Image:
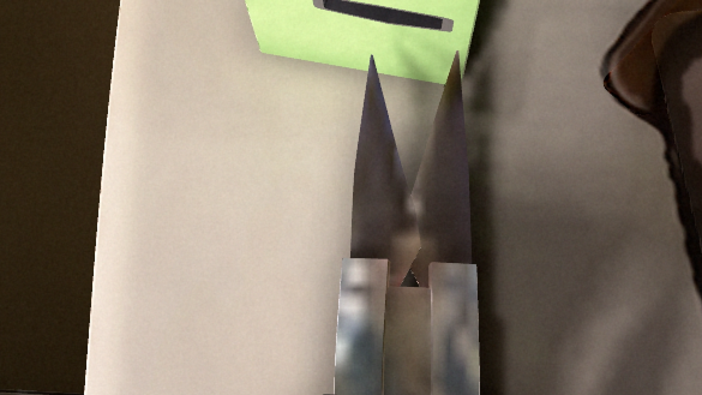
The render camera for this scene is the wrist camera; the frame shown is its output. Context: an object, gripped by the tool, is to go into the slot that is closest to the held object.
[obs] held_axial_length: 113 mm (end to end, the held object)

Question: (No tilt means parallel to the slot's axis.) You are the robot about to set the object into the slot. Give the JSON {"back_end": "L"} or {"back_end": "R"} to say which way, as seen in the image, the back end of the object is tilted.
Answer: {"back_end": "R"}

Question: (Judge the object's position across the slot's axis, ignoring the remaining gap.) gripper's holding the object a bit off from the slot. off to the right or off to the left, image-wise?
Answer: to the right

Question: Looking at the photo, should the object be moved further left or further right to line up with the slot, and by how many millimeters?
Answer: Further left, 7.8 mm

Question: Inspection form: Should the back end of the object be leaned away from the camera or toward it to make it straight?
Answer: The back end should be leaned 6.7° toward the camera.

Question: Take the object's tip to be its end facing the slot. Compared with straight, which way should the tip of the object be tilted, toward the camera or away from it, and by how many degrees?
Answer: Away from the camera, 6.7°

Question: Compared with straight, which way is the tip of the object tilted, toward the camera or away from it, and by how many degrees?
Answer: Toward the camera, 6.7°

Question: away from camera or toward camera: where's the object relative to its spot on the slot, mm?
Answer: toward camera, 0.8 mm

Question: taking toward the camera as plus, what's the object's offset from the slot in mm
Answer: +0.8 mm
